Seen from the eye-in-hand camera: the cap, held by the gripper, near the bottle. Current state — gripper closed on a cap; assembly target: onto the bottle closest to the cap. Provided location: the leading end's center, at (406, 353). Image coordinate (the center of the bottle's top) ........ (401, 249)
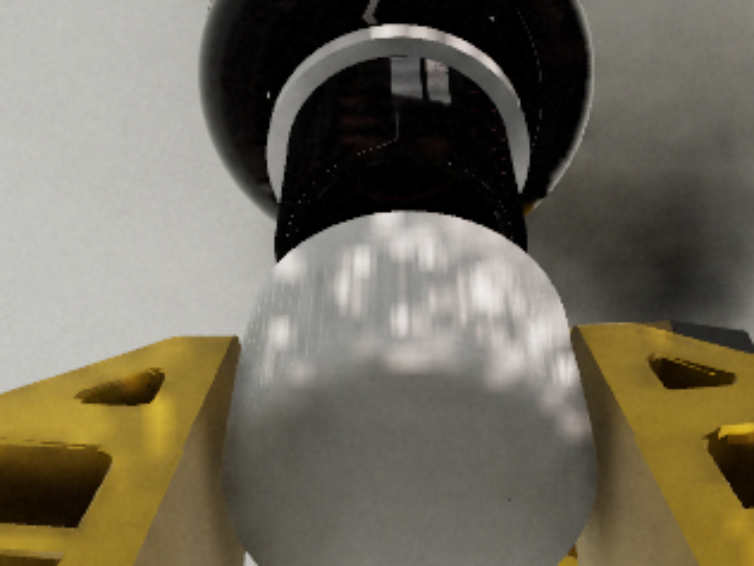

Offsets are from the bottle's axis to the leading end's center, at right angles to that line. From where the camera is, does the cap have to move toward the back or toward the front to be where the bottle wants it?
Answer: front

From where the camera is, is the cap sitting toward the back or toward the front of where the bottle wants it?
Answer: back

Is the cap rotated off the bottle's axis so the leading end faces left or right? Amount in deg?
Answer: 0°

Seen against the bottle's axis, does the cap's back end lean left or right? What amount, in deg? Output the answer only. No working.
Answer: 0°

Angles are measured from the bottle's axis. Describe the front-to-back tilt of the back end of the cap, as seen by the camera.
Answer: Leaning toward the camera

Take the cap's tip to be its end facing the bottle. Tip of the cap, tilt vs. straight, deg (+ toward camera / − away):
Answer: -3°

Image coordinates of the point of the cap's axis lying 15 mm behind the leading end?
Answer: (408, 464)

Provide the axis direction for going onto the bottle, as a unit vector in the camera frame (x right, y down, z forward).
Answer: [0.00, -0.33, 0.95]

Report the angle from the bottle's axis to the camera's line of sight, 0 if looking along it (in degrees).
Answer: 32°

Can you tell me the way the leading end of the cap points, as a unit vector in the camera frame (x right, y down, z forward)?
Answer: [0.01, -0.27, 0.96]

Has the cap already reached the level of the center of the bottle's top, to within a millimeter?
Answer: no

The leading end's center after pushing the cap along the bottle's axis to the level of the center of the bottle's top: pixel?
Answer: (403, 274)

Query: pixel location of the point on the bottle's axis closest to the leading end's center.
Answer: (403, 326)
